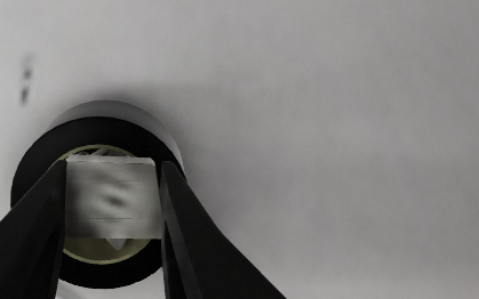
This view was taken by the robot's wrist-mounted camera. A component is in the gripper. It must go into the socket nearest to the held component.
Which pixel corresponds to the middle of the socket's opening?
(99, 205)
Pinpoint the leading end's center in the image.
(115, 190)
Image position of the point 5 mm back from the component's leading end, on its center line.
(114, 195)
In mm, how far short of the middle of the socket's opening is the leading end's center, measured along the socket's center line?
5.1 mm
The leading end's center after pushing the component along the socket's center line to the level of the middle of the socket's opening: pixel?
(116, 182)
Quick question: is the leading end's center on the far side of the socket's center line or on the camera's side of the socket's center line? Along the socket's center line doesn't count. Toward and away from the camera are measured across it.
Camera's side
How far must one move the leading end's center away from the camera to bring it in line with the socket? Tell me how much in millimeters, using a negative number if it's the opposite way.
8.6
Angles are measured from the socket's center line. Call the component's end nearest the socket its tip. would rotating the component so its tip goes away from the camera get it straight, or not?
no
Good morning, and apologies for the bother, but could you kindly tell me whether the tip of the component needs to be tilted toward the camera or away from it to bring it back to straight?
Toward
